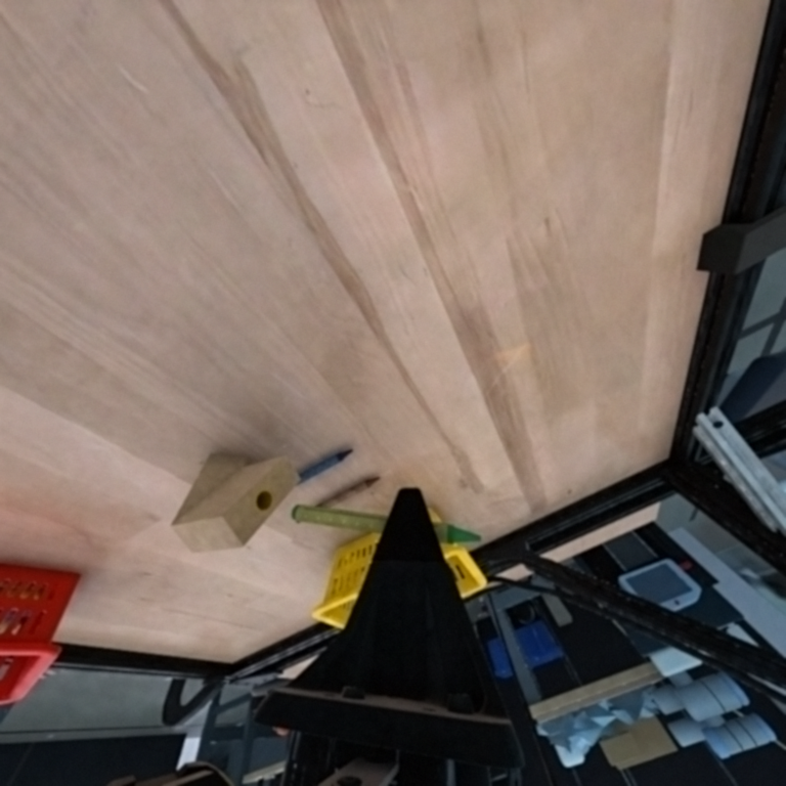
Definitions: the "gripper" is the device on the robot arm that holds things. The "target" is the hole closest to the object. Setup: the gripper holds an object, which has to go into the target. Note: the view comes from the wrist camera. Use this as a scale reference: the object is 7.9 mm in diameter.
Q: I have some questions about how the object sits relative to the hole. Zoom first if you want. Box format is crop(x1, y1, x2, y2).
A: crop(240, 440, 380, 580)
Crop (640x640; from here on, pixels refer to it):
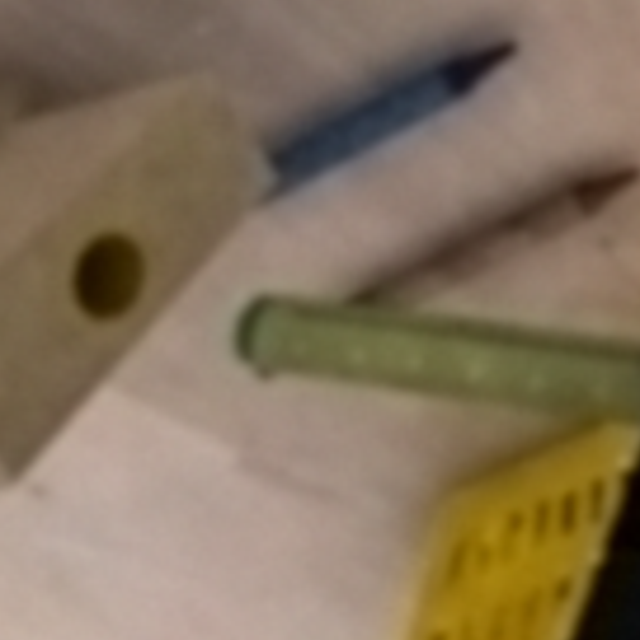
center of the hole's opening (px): (109, 275)
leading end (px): (253, 328)
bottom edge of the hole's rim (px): (110, 321)
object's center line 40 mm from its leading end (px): (579, 374)
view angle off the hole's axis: 39°
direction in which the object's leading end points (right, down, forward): [-0.96, 0.02, 0.29]
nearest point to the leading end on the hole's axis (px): (280, 241)
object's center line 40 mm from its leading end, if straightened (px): (548, 279)

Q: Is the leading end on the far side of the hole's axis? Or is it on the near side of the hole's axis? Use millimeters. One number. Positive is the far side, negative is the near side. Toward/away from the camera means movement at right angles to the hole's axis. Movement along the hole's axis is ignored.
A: -4.7

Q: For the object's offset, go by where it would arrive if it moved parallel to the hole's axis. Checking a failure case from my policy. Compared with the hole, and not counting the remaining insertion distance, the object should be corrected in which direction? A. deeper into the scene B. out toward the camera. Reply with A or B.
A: A

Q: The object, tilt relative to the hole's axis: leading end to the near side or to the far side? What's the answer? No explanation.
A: near side

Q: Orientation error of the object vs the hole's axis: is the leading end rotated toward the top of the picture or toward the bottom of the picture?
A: up

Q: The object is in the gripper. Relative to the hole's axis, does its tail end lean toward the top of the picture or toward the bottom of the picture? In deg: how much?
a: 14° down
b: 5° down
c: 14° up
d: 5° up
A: a
